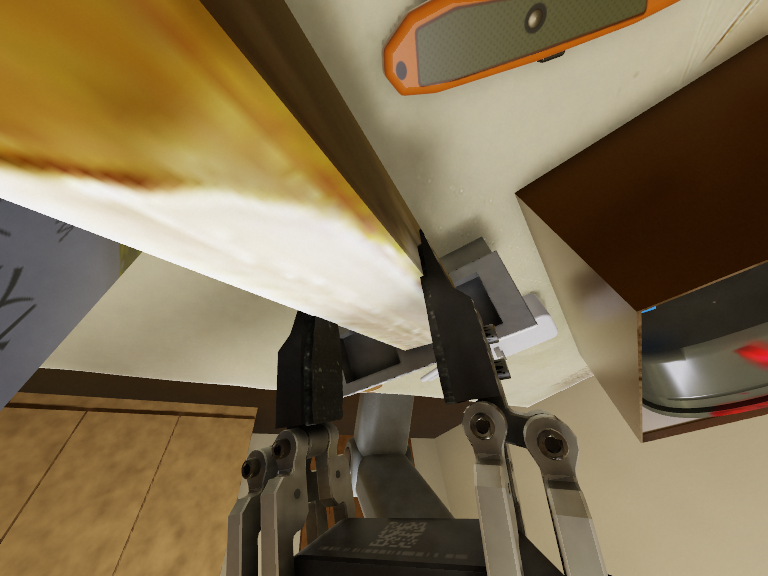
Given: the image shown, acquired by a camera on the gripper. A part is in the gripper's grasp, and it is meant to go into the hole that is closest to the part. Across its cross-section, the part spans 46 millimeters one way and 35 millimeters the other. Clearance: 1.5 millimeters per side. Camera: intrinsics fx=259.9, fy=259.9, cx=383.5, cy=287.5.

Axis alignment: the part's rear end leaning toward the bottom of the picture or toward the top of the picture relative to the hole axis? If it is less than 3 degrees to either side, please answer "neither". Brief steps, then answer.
Leading end at (429,317)
50 mm back along its center line: (403,295)
If it were straight, that would be at (404,307)
The difference has a component of 12.7 px toward the top of the picture
At about 1.83 px/mm, that's 12.7 / 1.83 = 6.9 mm
Its rear end leans asin(6.9 / 50) = 8° that way, so its leading end points toward the bottom of the picture
Answer: up
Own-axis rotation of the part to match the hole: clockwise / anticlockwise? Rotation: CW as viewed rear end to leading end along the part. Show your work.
Across its leading end, its midline runs from (400,326) to (462,307)
Matched to the hole, that would run from (400,329) to (460,304)
So it's rolled about 6° clockwise
Answer: anticlockwise
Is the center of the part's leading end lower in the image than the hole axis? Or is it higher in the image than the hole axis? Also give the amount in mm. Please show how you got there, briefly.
Leading end at (429,317), hole at (454,311)
Gap along the axis ≈ 3.8 mm
Pushed straight in, it lands at (431,318)
Its miss has a component of 5.6 px toward the bottom of the picture
Scale that way ≈ 1.42 px/mm
Offset = 5.6 / 1.42 = 3.9 mm
Answer: lower, 3.9 mm
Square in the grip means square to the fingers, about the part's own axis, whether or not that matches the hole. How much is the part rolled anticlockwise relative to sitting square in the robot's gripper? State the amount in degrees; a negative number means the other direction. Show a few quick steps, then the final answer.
Across its leading end, its midline runs from (400,326) to (462,307)
Square in the fingers, that would run from (400,325) to (462,308)
So it's rolled about 2° anticlockwise
Answer: +2
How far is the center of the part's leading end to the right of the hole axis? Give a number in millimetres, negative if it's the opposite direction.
-16.9
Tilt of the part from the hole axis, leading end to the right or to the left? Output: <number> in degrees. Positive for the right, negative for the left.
+1
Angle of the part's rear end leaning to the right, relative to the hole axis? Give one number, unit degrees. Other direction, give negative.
-1
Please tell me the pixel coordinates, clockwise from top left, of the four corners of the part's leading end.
(395,305), (454,285), (470,332), (404,350)
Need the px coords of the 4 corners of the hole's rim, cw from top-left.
(413,301), (476,271), (503,323), (433,350)
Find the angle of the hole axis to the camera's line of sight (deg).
13 degrees
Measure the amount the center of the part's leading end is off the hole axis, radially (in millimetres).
17.3 mm
